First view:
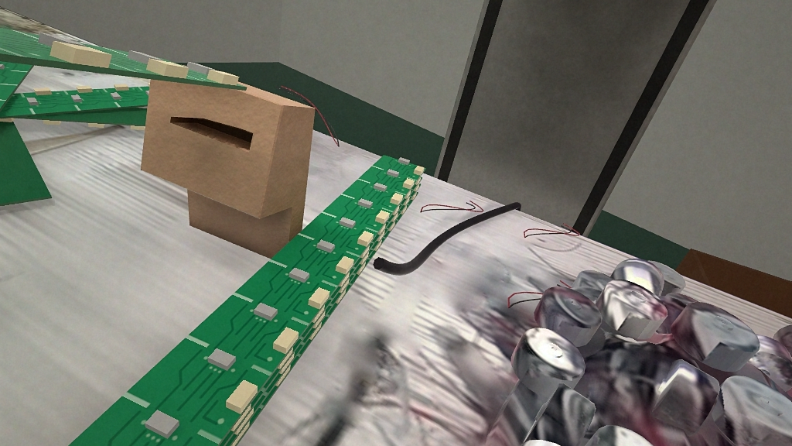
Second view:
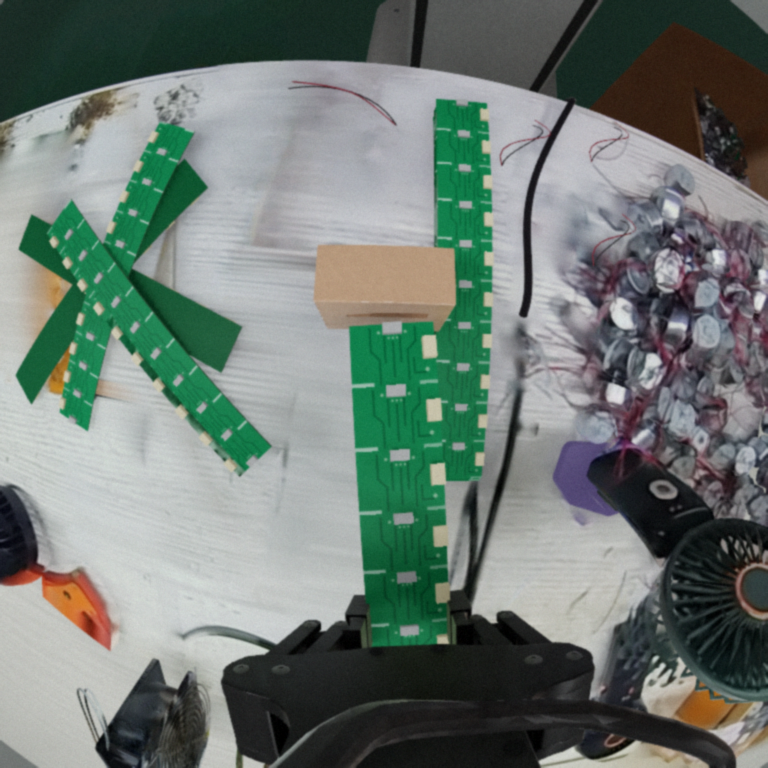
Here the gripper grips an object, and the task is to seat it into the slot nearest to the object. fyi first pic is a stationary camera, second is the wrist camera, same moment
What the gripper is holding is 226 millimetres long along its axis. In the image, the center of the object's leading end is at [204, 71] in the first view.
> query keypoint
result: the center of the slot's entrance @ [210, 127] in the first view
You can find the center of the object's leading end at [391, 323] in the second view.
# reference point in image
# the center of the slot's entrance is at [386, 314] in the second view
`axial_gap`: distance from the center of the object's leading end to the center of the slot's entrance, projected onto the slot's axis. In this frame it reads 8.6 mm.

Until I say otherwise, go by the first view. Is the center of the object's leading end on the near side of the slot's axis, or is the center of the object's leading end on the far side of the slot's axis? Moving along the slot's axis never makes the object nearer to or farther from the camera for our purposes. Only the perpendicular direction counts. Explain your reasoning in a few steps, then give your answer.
The first view: leading end at [204, 71], slot at [210, 127]
The second view: leading end at [391, 323], slot at [386, 314]
Let g be the gap along the axis, d the offset away from the first view's camera, and s the offset downward in the first view
s ≈ -18.2 mm
In the first view it looks 0.0 mm out along the axis: 0.63 g + 0.77 d + 0.07 s = 0.0
In the second view it looks 2.9 mm out along the axis: 0.96 g + 0.06 d + 0.28 s = 2.9
Solving: g = 8.7 mm, d = -5.4 mm
So: near side

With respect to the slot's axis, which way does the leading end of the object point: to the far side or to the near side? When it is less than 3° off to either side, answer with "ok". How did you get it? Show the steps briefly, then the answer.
Leading end at [204, 71]
50 mm back along its center line: [49, 43]
If it were straight, that would be at [32, 40]
The difference has a component of 15.3 px to the near side
At about 3.69 px/mm, that's 15.3 / 3.69 = 4.1 mm
Its rear end leans asin(4.1 / 50) = 5° that way, so its leading end points to the far side
So: far side

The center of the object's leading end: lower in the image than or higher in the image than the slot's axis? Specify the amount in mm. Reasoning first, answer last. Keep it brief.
Leading end at [204, 71], slot at [210, 127]
Gap along the axis ≈ 8.6 mm
Pushed straight in, it lands at [222, 74]
Its miss has a component of 54.2 px toward the top of the picture
Scale that way ≈ 2.98 px/mm
Offset = 54.2 / 2.98 = 18.2 mm
So: 18.2 mm higher
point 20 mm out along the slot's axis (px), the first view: [165, 127]
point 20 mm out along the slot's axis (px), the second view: [385, 362]
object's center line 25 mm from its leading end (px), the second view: [395, 391]
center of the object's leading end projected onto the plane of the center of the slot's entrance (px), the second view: [391, 300]

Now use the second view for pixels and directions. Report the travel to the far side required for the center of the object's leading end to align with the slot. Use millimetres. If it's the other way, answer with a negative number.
18.9
